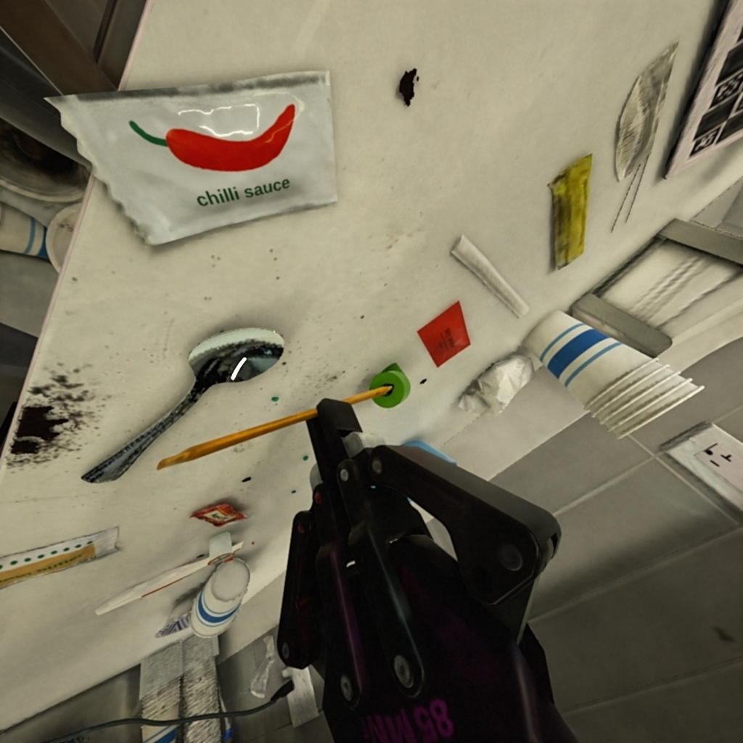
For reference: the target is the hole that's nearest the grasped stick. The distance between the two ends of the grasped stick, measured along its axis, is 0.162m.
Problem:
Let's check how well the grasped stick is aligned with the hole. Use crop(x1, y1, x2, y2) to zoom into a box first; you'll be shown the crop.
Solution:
crop(340, 340, 440, 440)
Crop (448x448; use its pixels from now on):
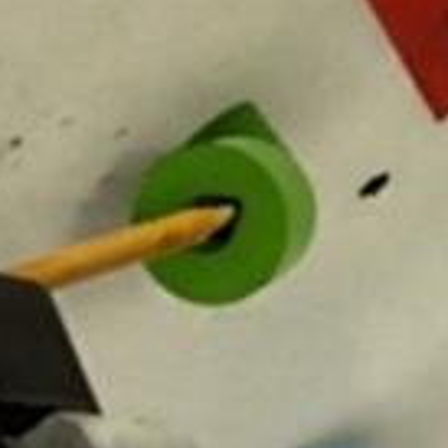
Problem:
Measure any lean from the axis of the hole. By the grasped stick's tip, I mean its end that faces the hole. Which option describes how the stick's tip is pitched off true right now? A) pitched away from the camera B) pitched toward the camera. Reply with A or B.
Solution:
B
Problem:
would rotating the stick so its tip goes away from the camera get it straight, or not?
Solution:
yes
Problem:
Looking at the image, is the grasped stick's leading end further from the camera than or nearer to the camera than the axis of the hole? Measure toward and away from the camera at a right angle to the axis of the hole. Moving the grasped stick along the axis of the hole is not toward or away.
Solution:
Nearer
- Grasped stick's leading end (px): (214, 219)
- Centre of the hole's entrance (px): (207, 224)
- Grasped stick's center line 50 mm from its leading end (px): (74, 265)
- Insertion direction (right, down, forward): [0.34, -0.03, 0.94]
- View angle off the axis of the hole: 17°
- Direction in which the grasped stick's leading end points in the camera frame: [0.48, -0.08, 0.87]
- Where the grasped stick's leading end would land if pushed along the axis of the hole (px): (229, 214)
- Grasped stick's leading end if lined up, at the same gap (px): (191, 229)
